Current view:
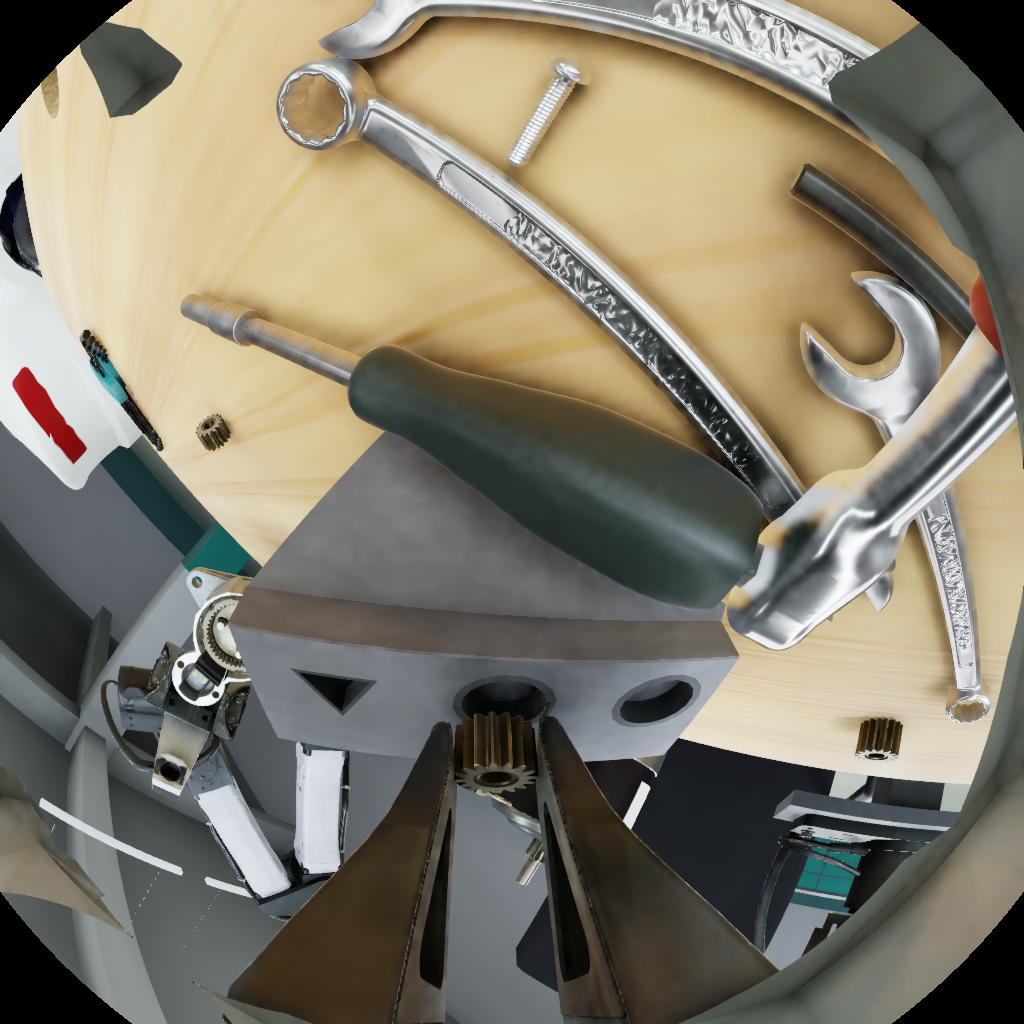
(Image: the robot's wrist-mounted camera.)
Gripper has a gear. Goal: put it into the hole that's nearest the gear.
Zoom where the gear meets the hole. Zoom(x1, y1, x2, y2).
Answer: zoom(400, 630, 570, 800)
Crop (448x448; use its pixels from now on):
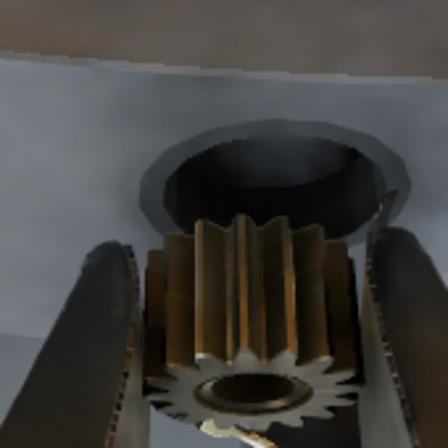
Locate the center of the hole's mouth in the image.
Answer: [275, 198]
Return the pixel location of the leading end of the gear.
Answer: [249, 264]
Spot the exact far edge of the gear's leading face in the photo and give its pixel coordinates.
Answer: [252, 309]
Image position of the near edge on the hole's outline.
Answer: [272, 134]
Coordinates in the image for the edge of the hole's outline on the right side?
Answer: [386, 191]
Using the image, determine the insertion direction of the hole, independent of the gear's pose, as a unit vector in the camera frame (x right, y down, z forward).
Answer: [-0.06, -0.53, 0.85]
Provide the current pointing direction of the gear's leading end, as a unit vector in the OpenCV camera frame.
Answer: [-0.05, -0.54, 0.84]
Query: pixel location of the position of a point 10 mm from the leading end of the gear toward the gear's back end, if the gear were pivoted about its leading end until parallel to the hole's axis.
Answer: [253, 363]
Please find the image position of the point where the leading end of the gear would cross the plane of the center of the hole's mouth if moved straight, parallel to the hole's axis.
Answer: [246, 210]
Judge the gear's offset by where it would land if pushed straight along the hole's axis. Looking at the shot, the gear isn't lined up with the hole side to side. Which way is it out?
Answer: Left
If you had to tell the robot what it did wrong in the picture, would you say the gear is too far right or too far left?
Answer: I'd say it's too far left.
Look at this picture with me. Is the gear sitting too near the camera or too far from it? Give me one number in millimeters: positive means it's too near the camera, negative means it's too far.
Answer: -1.9 mm
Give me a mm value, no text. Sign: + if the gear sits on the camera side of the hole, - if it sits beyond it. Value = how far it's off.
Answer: -1.9
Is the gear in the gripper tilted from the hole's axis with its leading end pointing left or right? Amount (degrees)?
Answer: right, 1 degree
